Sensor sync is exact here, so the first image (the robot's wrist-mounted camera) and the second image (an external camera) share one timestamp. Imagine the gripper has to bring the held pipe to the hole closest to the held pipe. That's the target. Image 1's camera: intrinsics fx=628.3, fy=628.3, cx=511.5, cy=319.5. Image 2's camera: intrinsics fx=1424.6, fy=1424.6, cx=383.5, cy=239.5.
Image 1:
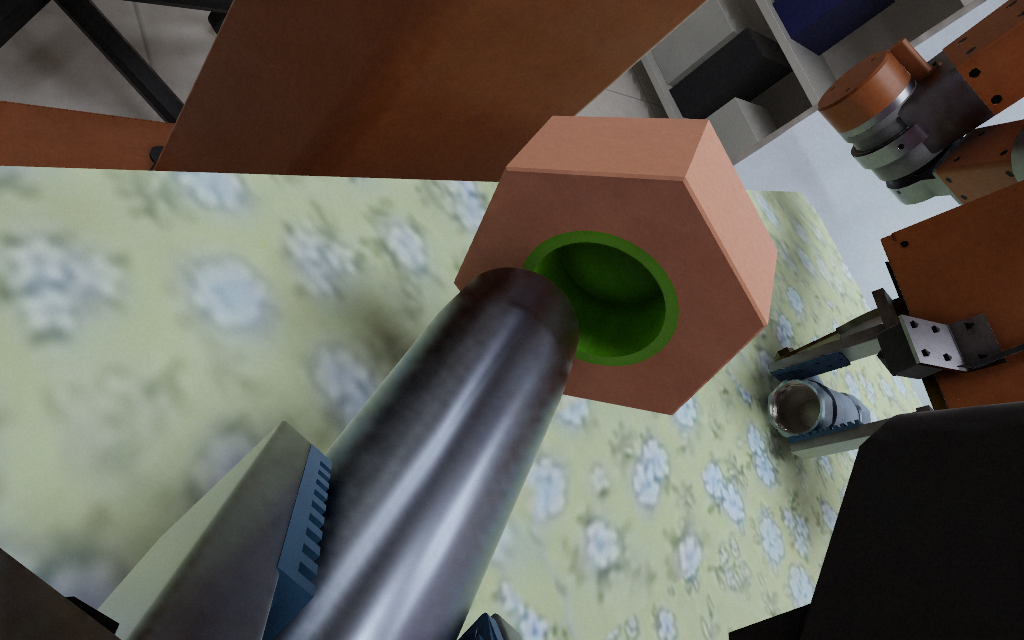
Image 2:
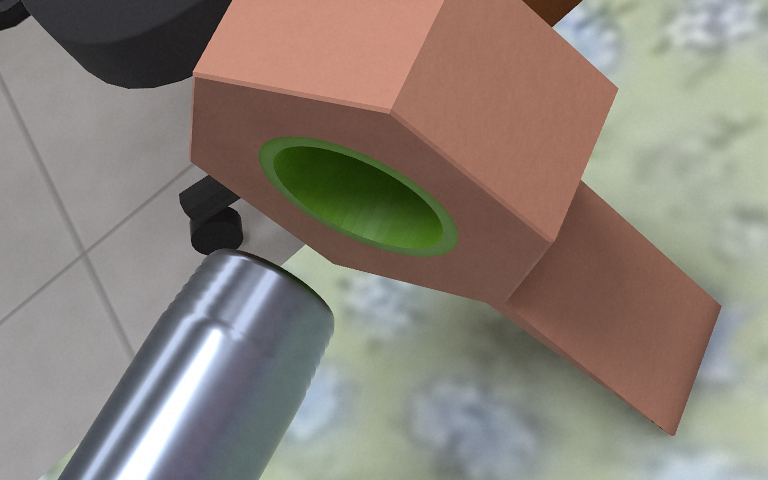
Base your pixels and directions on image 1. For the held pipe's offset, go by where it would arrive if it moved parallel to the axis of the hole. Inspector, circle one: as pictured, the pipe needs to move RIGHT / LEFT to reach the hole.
Right

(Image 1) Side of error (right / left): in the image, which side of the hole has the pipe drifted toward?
Left

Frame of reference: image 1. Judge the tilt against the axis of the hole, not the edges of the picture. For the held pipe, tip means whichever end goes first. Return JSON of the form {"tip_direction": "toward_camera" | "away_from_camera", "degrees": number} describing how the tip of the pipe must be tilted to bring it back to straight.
{"tip_direction": "toward_camera", "degrees": 5}

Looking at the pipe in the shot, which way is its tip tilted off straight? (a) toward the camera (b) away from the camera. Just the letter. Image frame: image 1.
b

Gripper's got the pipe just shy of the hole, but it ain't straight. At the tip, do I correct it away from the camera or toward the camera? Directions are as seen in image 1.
Toward

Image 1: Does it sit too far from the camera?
No.

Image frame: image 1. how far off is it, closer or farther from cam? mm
closer, 1.5 mm

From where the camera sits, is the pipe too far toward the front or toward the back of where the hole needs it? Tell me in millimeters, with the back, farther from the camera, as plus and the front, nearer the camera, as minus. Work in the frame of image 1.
-1.5 mm
